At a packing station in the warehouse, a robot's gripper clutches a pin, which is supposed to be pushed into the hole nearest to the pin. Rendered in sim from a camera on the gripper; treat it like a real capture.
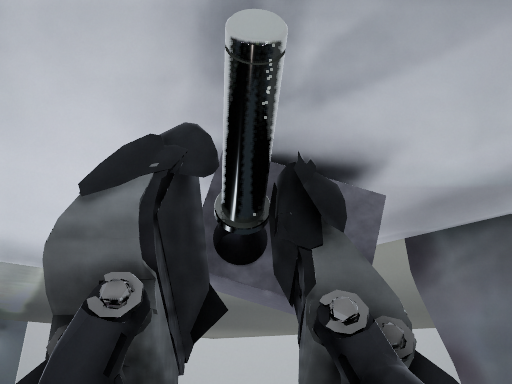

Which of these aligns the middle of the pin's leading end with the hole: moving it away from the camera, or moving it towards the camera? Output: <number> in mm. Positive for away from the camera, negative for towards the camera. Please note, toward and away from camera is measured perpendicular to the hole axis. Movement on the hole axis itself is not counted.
0.0
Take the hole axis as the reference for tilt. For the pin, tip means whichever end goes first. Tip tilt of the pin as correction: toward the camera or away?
As correction, the tip should be tilted 19° away from the camera.
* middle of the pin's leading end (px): (242, 212)
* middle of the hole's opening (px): (240, 238)
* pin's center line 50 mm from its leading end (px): (254, 61)
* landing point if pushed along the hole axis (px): (238, 238)
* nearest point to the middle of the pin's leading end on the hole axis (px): (244, 212)
